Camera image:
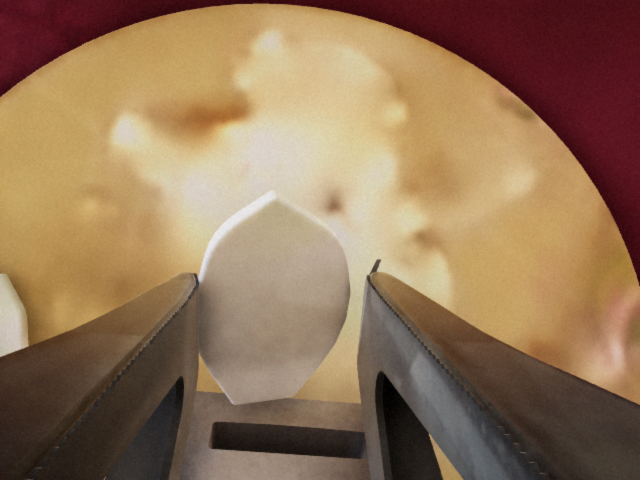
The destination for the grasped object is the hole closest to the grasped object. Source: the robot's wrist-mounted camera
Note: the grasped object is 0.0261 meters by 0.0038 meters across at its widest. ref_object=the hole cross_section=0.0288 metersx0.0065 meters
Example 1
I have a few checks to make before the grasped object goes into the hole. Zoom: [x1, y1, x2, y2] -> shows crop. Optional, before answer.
[70, 100, 450, 480]
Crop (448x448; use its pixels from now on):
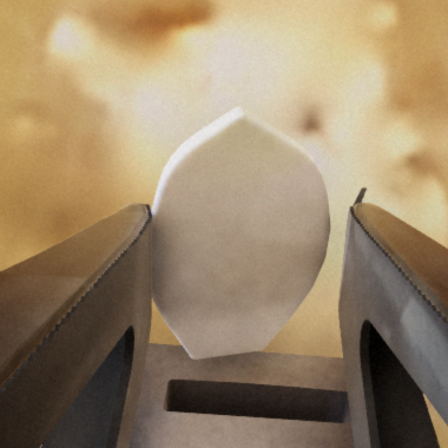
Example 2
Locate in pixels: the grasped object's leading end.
[224, 351]
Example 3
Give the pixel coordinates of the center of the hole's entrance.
[260, 400]
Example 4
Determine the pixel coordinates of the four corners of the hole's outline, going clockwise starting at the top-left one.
[168, 377], [350, 390], [354, 424], [162, 411]
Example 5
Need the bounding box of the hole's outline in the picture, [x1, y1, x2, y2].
[162, 377, 354, 424]
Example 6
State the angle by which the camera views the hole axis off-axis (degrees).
42°
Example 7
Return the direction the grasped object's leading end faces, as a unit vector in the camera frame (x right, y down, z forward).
[-0.13, 0.88, 0.46]
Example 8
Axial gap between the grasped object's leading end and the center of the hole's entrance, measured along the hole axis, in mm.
3.9 mm
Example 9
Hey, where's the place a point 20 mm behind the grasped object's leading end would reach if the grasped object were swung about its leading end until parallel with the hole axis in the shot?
[236, 248]
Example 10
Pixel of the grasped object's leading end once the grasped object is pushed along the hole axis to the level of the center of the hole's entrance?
[222, 369]
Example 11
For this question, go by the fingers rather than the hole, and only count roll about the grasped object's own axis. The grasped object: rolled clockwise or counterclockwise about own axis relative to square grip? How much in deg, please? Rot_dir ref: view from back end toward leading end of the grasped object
counterclockwise, 10°
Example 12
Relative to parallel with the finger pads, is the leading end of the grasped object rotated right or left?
left
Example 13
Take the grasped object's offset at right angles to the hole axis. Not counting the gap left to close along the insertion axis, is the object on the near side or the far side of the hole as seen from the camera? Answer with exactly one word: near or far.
far
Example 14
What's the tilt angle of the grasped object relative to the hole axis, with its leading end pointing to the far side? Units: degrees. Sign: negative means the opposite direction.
-1
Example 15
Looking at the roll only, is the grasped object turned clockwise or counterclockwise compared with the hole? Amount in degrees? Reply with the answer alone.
counterclockwise, 10°
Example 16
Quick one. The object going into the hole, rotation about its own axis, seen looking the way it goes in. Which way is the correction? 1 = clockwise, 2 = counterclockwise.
1
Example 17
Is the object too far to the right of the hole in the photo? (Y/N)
N
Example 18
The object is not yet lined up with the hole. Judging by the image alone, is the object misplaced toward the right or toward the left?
Toward the left
